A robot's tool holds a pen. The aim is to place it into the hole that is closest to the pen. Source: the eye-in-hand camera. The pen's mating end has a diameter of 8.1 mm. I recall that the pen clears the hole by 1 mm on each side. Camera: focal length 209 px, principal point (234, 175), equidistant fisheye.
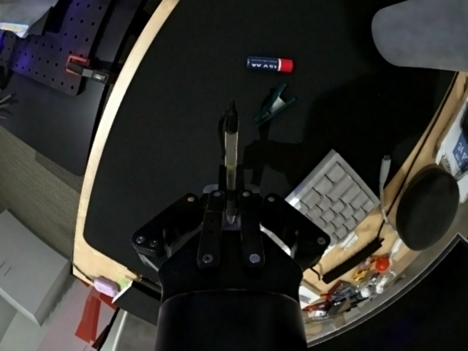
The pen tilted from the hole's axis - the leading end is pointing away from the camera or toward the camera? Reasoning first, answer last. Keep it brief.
If it were straight, the pen would be seen about 52° from end-on
It's seen about 39° from end-on
Its tail end leans 52 - 39 = 13° toward the camera, so its leading end points away from the camera
Answer: away
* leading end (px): (231, 222)
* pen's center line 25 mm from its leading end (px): (231, 208)
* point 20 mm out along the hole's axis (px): (228, 210)
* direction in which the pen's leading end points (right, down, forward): [-0.01, 0.79, 0.62]
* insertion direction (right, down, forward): [-0.02, 0.91, 0.42]
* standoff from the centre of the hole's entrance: 1.5 mm
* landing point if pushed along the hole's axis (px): (231, 223)
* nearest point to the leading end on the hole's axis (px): (228, 224)
